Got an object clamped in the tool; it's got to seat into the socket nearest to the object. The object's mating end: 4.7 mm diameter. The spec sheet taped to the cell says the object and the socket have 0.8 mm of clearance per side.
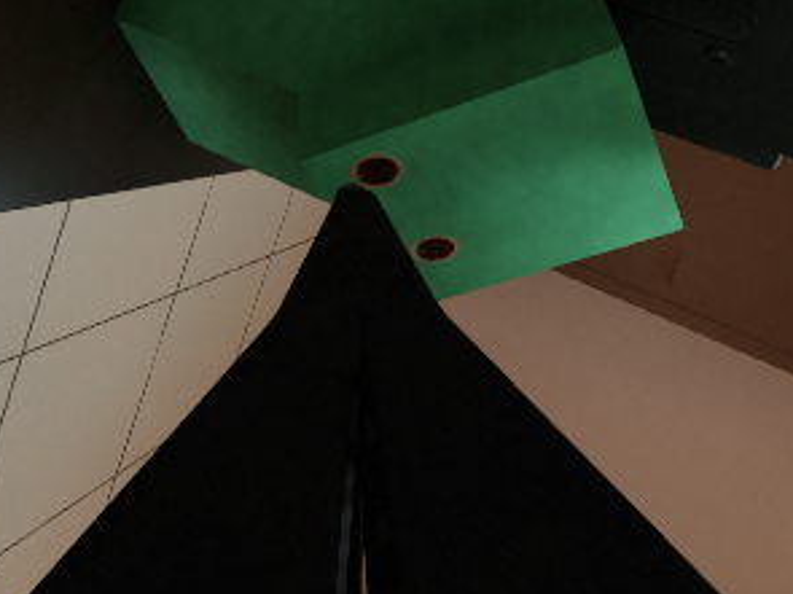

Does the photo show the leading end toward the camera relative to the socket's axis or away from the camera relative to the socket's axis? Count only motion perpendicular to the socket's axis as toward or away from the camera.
Away
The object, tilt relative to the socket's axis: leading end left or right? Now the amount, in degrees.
0°
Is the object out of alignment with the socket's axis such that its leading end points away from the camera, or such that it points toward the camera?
Away
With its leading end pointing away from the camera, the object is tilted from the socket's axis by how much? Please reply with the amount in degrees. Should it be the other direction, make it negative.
19
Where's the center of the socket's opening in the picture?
(376, 171)
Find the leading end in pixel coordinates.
(351, 194)
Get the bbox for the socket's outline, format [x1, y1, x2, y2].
[354, 157, 398, 185]
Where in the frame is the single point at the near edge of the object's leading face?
(350, 180)
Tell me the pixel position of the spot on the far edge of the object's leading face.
(352, 208)
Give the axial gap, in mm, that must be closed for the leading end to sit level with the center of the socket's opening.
2.6 mm
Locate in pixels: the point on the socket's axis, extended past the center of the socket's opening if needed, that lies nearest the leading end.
(377, 185)
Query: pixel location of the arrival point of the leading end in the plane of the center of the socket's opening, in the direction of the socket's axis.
(351, 181)
